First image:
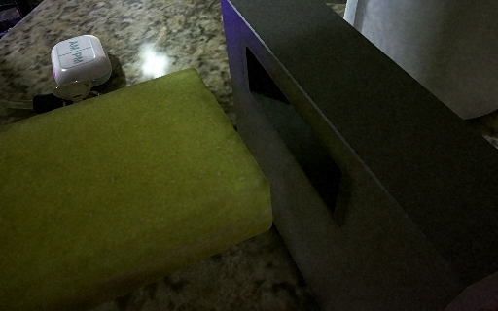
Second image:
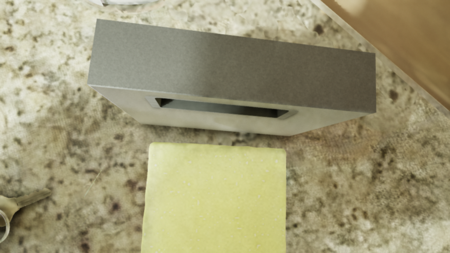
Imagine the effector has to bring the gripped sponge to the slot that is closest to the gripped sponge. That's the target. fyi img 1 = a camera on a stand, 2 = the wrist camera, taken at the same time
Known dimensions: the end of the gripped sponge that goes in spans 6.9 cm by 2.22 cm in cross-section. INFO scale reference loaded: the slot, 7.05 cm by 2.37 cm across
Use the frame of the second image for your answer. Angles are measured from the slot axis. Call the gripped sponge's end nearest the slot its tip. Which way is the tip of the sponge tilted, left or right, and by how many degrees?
Left, 2 degrees
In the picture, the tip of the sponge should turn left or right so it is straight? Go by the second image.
right
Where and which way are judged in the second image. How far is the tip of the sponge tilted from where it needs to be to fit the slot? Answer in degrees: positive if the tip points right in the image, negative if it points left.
-2°
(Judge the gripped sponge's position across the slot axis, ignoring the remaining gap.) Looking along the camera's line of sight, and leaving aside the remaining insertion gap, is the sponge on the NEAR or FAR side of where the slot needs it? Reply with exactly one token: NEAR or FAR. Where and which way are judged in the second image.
NEAR
